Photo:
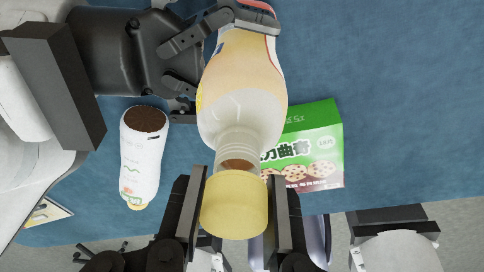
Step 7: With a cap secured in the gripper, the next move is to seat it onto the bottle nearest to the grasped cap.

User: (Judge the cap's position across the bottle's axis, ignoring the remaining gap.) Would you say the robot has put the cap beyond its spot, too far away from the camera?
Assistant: No

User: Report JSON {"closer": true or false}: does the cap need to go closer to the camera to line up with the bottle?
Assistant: {"closer": false}

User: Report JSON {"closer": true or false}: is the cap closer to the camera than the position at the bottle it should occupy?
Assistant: {"closer": true}
